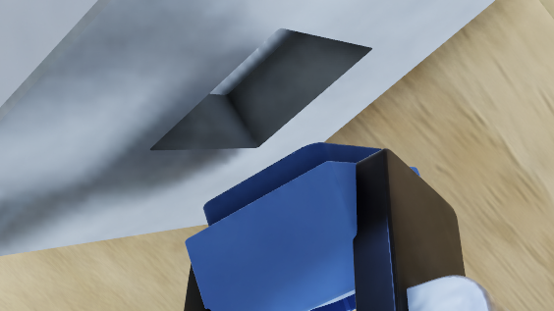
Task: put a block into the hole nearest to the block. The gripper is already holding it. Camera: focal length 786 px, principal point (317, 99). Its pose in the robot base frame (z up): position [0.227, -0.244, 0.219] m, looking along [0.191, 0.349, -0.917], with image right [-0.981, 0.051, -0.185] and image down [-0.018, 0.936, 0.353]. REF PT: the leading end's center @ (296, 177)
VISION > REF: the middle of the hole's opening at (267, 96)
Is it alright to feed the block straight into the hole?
Not yet. Swing the block's back end 10° right, pivoting on its leading end. Shift the block 3 mm right and 4 mm toward the camera. Then slide it straight in.
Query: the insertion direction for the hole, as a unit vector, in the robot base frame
[0.57, -0.65, -0.49]
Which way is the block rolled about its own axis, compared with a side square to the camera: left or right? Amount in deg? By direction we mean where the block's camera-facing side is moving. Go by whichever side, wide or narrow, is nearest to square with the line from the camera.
Left, 31°
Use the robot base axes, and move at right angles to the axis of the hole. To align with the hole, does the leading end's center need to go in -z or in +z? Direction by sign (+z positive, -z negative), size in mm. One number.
2
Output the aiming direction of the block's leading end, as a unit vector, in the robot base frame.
[0.42, -0.73, -0.55]
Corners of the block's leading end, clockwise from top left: (194, 208), (312, 139), (390, 148), (283, 206)
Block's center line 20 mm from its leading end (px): (335, 284)
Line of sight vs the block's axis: 76°
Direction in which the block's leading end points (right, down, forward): [-0.35, -0.88, 0.33]
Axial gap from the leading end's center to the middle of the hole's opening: 15 mm
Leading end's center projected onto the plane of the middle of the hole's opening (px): (256, 111)
